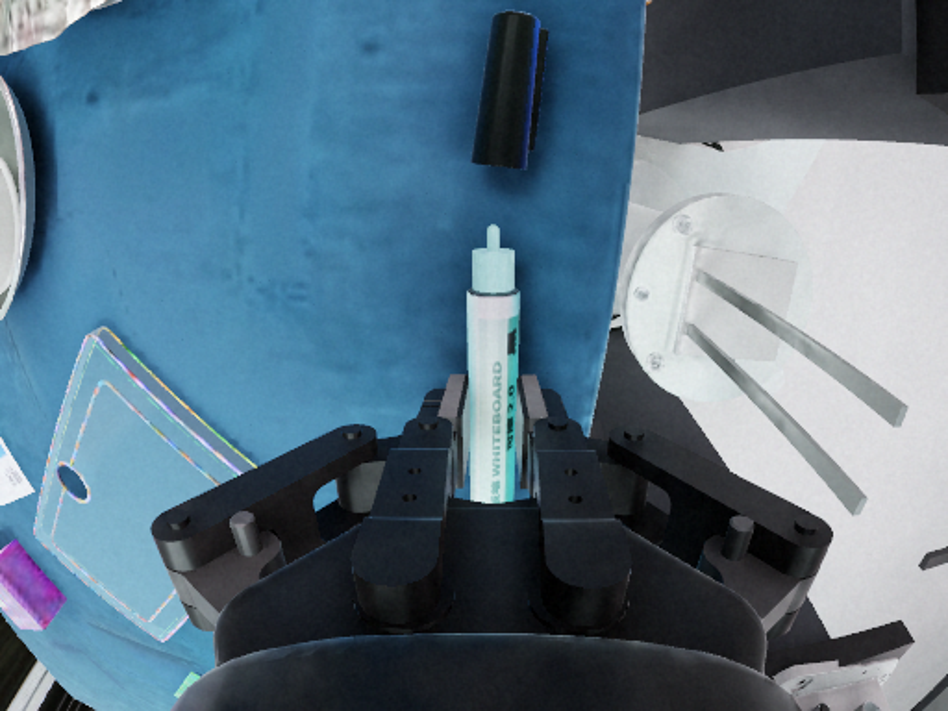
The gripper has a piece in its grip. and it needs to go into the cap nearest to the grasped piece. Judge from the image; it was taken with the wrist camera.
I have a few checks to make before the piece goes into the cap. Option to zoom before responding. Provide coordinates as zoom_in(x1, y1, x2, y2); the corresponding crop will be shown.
zoom_in(400, 140, 680, 420)
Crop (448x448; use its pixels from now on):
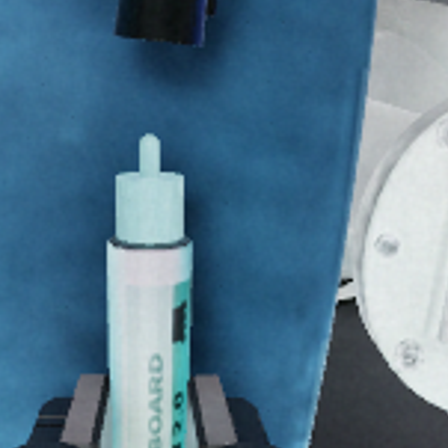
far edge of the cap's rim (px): [157, 41]
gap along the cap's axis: 17.2 mm
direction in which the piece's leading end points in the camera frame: [-0.01, -0.93, -0.36]
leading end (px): [149, 134]
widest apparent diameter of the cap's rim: 76 px
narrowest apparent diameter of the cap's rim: 0 px
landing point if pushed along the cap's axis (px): [160, 41]
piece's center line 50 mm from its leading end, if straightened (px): [119, 381]
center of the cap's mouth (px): [157, 41]
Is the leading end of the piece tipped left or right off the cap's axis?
left
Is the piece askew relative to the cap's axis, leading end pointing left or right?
left
